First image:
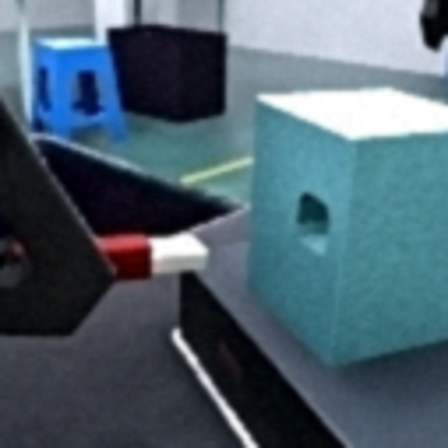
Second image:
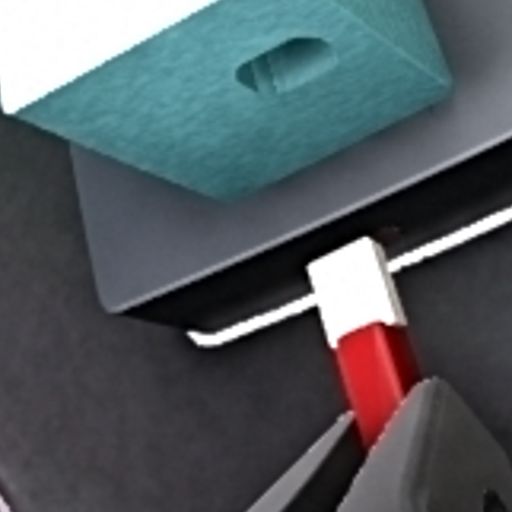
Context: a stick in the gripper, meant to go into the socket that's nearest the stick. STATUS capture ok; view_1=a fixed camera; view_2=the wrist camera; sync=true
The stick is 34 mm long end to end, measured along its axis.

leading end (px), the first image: (198, 252)
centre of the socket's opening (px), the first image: (312, 223)
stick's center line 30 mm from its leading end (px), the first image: (35, 265)
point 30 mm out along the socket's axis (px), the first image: (168, 242)
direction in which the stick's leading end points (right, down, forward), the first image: [0.90, -0.09, 0.43]
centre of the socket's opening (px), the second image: (288, 66)
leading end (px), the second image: (345, 254)
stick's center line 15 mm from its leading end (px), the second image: (381, 374)
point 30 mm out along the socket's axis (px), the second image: (359, 297)
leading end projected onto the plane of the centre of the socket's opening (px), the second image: (292, 81)
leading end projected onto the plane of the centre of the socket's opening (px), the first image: (307, 236)
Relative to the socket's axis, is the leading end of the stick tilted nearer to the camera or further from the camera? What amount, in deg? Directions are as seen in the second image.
further, 4.6°
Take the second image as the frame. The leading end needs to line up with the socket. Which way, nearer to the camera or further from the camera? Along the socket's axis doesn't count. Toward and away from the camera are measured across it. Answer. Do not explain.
nearer
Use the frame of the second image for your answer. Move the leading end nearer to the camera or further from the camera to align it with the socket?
nearer
